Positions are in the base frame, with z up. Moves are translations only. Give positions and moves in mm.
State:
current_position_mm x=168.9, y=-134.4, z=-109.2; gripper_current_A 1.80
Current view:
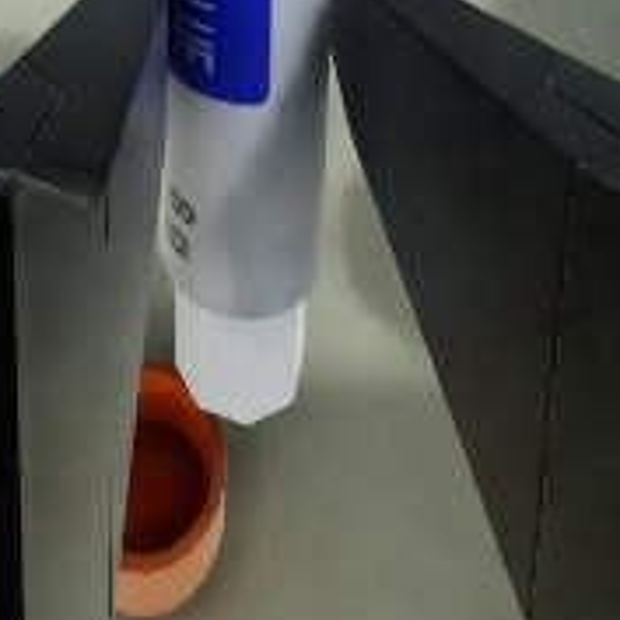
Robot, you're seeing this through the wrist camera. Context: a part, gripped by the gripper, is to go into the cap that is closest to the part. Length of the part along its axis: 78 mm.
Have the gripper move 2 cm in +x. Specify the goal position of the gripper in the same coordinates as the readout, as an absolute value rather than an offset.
x=188.9, y=-134.4, z=-109.2
